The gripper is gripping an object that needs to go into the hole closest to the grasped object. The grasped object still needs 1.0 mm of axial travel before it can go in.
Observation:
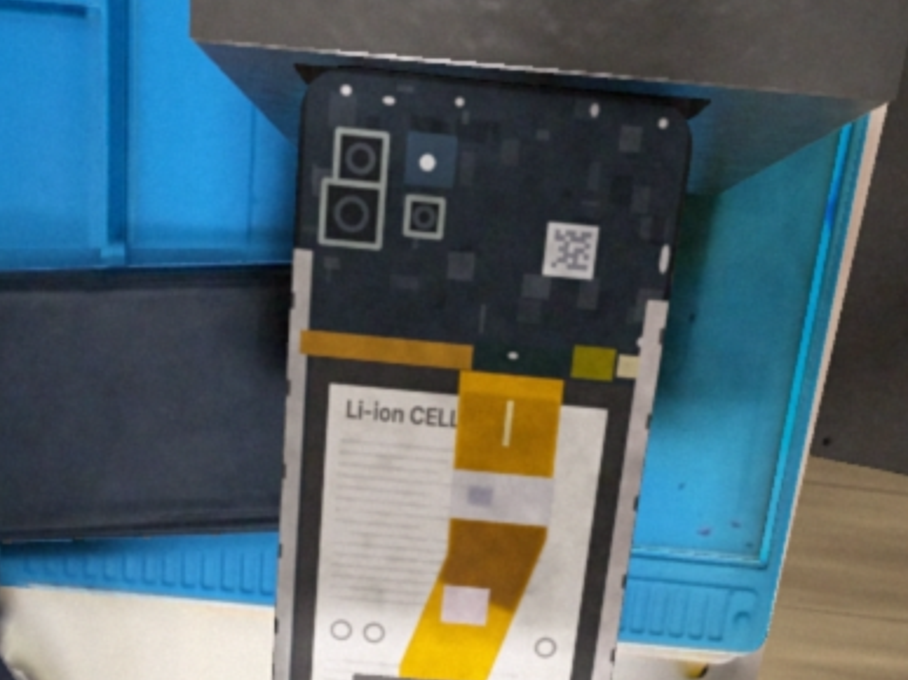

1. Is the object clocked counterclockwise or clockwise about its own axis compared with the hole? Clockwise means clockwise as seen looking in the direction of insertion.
clockwise
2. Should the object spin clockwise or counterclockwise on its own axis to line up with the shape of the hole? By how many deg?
2° counterclockwise
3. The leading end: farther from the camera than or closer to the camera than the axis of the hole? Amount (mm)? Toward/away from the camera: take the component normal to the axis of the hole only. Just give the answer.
6.6 mm closer
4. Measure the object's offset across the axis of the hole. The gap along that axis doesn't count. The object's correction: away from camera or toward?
Away from the camera.
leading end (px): x=501, y=87
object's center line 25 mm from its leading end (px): x=487, y=225
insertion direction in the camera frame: [0.09, -0.98, -0.20]
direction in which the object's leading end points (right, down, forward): [0.09, -0.98, -0.20]
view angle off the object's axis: 73°
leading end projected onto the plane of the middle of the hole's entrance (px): x=501, y=81
